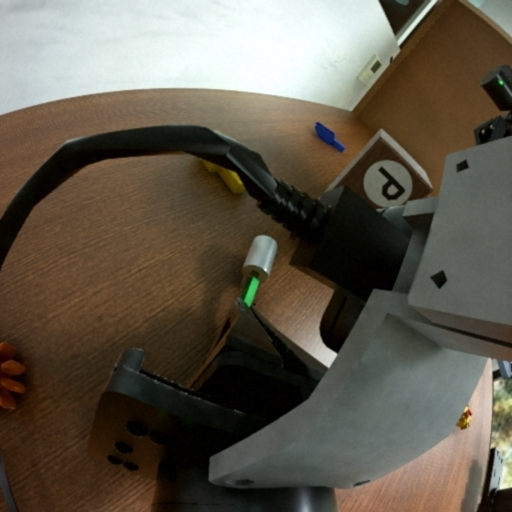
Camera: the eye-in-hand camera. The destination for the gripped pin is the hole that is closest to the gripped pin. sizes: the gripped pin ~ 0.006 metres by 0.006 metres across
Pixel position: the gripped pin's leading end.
[254, 277]
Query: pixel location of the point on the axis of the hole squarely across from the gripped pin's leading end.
[254, 274]
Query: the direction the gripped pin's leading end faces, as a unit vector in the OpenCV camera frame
[0.29, -0.74, 0.61]
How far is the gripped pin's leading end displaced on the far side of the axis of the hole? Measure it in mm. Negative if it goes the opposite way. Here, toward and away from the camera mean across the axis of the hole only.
3.3
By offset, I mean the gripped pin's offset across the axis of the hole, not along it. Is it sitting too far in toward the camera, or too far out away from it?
Too far out away from it
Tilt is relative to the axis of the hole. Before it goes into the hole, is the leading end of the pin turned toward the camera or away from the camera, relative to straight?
toward
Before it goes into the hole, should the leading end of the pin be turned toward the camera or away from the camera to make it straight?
away
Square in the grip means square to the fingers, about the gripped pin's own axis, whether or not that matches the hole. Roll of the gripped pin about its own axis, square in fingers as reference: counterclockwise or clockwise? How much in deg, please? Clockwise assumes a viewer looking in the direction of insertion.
Can't tell exactly from this view: probably between 30° clockwise and 11° counterclockwise. I'd look again from closer, or from another side.
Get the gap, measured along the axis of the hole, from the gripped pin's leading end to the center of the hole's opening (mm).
0.2 mm
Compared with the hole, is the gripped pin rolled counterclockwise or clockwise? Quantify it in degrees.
Unclear from this view: probably between 29° clockwise and 13° counterclockwise. I'd look again from closer, or from another side.
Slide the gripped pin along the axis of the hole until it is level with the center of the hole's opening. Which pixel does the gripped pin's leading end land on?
[254, 277]
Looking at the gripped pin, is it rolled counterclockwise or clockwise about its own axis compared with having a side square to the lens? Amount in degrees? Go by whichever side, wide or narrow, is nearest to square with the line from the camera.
Unclear from this view: probably between 55° clockwise and 13° clockwise. A closer look or another angle would help.
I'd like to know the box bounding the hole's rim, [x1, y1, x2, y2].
[248, 269, 261, 279]
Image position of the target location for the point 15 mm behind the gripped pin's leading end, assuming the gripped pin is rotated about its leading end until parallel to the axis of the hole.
[248, 295]
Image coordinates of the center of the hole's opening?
[255, 274]
